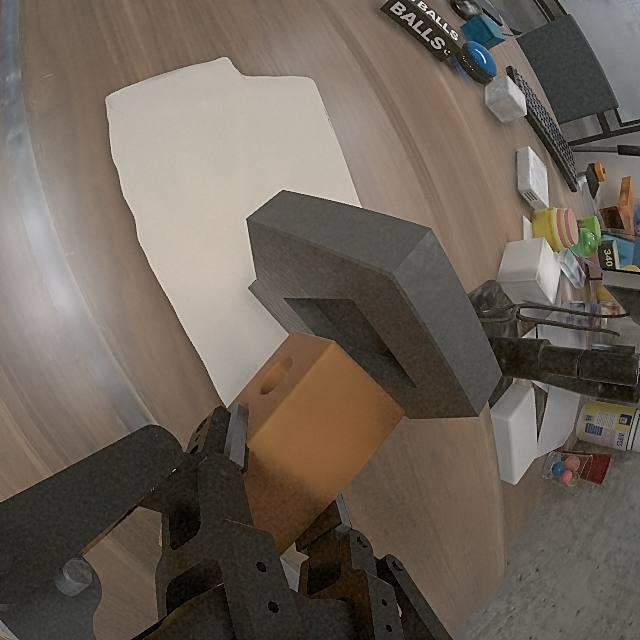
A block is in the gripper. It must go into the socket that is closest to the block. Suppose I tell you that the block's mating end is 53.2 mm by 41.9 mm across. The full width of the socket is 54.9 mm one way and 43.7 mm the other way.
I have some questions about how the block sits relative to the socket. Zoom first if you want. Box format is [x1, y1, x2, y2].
[220, 210, 510, 500]
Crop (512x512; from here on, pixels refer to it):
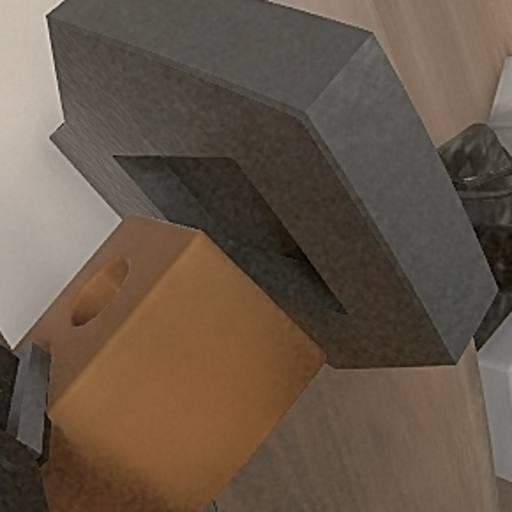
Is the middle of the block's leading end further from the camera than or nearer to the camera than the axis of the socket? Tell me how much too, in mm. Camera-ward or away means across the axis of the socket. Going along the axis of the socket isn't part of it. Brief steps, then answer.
Leading end at x=219, y=276, socket at x=218, y=228
Gap along the axis ≈ 5.6 mm
Pushed straight in, it lands at x=234, y=258
Its miss has a component of 13.5 px further from the camera
Scale that way ≈ 1.24 px/mm
Offset = 13.5 / 1.24 = 10.9 mm
Answer: 10.9 mm further
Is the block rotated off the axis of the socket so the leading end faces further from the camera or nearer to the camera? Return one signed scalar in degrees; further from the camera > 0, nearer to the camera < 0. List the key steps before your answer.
If it were straight, the block would be seen about 76° from end-on
It's seen about 82° from end-on
Its rear end leans 82 - 76 = 6° further from the camera, so its leading end points nearer to the camera
Answer: -6
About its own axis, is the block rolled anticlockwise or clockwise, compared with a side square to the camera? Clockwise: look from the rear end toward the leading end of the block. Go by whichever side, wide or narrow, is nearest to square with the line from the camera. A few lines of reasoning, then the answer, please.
Across its leading end, its midline runs from x=159, y=217 to x=272, y=327
Square to the camera, that would run from x=153, y=220 to x=285, y=331
So it's rolled about 25° clockwise
Answer: clockwise
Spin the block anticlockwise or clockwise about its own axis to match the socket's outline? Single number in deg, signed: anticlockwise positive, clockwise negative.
-7
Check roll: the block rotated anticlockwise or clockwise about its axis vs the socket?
anticlockwise
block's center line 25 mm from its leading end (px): x=150, y=355
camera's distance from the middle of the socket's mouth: 12.5 cm
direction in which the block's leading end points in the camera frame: [0.65, -0.73, 0.20]
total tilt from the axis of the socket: 5 degrees
